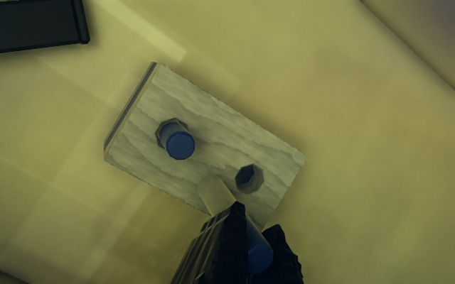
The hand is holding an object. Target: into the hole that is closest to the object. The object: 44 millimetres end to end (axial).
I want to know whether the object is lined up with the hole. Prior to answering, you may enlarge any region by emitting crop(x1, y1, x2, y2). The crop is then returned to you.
crop(150, 90, 330, 270)
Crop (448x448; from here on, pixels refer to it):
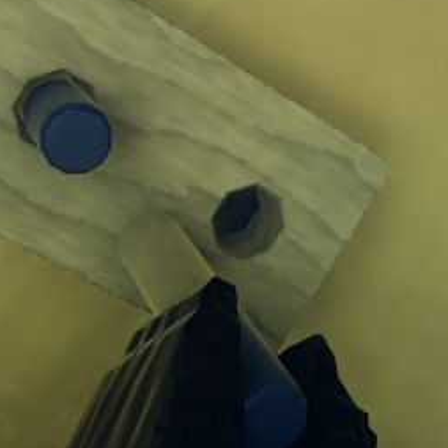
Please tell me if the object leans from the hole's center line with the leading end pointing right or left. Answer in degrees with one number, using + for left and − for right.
2
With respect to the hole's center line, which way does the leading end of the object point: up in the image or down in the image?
up
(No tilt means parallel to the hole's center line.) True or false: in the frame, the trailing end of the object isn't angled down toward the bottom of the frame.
False
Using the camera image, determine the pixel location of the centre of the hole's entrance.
[249, 223]
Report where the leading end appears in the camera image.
[148, 240]
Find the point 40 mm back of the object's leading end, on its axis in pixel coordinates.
[255, 401]
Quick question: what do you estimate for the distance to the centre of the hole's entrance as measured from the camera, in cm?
15.0 cm
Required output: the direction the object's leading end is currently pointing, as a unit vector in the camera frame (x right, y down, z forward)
[-0.31, -0.31, 0.90]
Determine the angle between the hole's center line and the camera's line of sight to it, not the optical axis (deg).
25°
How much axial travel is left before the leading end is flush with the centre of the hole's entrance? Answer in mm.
2.9 mm
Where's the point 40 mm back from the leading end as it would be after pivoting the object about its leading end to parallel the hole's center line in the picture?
[240, 362]
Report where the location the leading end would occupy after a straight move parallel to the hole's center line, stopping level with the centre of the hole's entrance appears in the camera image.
[144, 234]
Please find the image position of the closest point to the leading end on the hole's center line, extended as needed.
[255, 229]
